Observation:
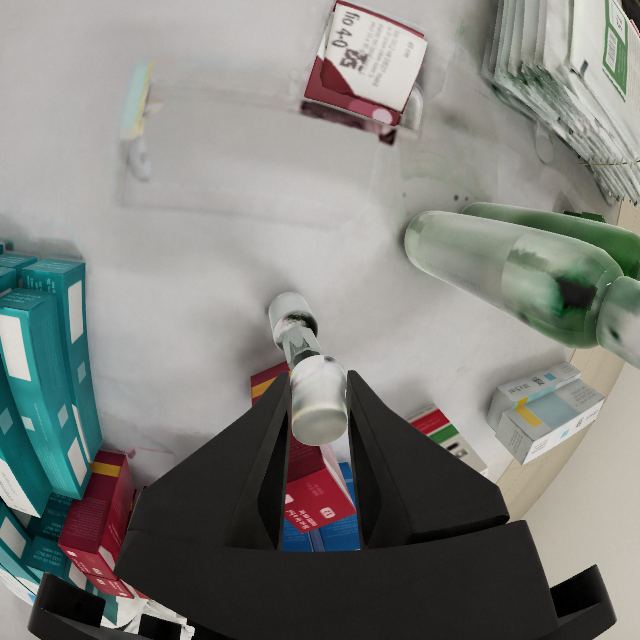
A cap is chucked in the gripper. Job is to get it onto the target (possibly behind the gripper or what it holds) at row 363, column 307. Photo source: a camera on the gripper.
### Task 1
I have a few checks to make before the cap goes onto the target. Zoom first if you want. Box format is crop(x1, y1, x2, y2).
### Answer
crop(240, 290, 400, 450)
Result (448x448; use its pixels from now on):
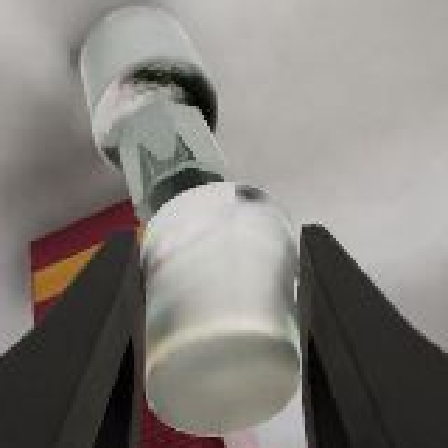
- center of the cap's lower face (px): (217, 243)
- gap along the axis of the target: 16.8 mm
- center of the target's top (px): (189, 206)
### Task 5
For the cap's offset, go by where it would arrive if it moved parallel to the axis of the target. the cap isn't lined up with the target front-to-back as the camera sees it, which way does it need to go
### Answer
back, away from the camera
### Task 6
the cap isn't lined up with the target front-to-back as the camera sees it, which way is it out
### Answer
forward, toward the camera
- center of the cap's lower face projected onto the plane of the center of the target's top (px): (194, 186)
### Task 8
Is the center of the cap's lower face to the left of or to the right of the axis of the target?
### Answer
right
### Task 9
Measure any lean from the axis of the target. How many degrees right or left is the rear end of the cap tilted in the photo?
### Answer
11° left.
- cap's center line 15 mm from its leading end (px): (219, 308)
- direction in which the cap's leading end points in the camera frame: [-0.03, -0.40, 0.92]
